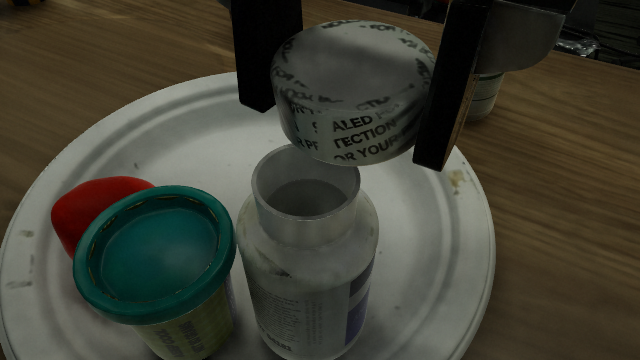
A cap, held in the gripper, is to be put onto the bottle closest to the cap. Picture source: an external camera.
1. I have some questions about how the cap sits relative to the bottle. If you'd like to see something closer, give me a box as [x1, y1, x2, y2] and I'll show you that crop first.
[140, 0, 470, 330]
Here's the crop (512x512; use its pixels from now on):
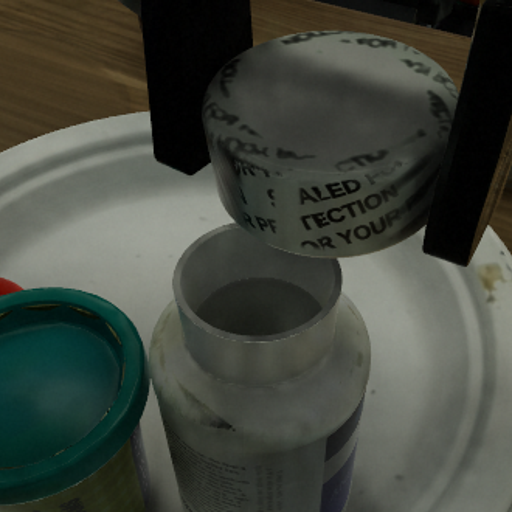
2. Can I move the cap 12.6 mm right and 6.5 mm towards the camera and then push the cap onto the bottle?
Not yet. That move goes the wrong way. Tilt the cap's top 3° right and 3° away from the camera, pivoting on its bottom. Move the cap 12.6 mm left and 6.5 mm towards the camera. Then guide it straight on.
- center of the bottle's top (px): (257, 275)
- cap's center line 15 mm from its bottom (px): (331, 105)
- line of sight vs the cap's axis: 49°
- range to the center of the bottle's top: 12.2 cm
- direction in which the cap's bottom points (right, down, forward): [0.05, 0.65, 0.76]
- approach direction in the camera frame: [0.00, 0.69, 0.73]
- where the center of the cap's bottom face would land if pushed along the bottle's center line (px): (325, 251)
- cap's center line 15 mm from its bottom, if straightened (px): (336, 103)
